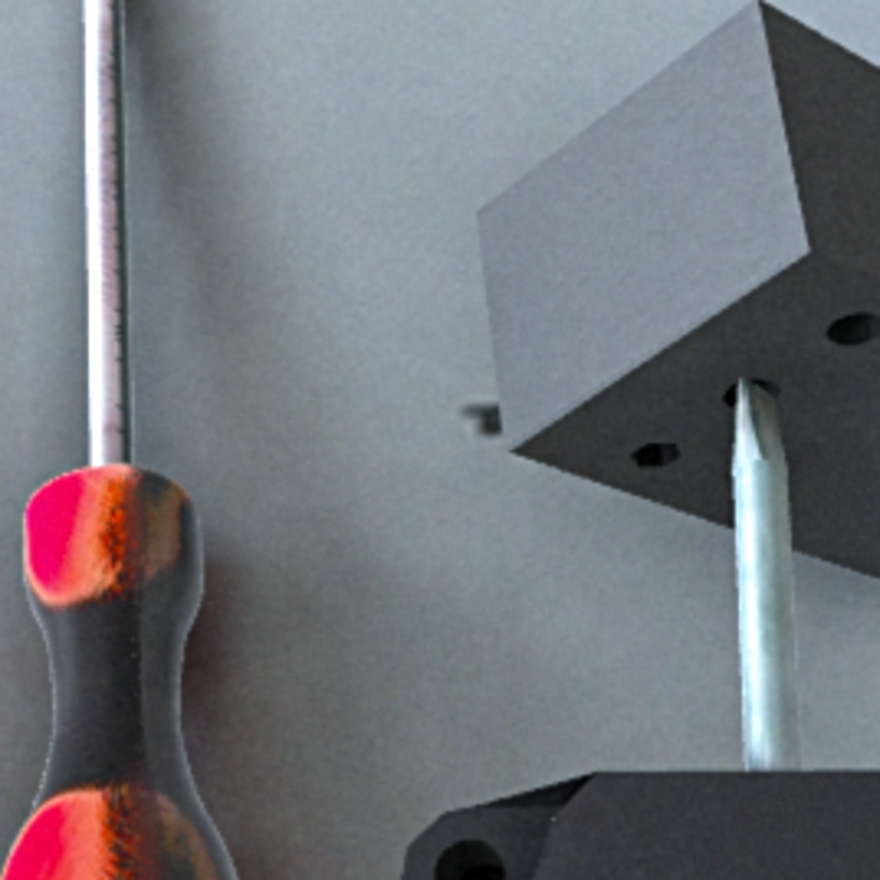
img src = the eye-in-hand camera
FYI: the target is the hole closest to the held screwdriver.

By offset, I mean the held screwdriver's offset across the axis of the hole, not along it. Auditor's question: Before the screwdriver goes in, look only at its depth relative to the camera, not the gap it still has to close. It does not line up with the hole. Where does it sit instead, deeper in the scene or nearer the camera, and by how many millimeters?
Nearer the camera, 4.8 mm

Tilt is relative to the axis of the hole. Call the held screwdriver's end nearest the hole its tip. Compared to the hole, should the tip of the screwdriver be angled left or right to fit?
Left.

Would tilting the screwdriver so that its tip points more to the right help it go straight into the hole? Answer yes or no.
no

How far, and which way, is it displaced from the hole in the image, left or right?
0.6 mm right

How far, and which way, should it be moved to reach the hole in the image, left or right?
0.6 mm left

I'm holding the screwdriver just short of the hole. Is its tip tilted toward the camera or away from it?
Away from the camera.

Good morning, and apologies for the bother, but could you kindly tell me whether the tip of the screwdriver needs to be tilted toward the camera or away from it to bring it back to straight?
Toward

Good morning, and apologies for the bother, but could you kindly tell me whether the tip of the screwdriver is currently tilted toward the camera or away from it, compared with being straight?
Away
